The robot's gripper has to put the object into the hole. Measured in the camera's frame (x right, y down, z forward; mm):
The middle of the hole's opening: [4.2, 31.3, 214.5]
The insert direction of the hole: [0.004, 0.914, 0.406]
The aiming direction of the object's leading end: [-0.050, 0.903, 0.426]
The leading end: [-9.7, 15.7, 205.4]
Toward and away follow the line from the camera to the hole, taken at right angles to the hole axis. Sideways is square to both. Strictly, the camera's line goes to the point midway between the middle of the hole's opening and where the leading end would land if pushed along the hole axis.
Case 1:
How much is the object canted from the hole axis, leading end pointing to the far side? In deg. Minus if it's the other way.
1.3
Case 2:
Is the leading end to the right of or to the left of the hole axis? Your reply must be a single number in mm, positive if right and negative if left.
-13.9
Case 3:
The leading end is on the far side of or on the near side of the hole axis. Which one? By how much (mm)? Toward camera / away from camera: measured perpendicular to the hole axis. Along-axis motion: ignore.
near side, 1.8 mm
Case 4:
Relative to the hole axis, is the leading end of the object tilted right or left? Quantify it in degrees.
left, 3.1°
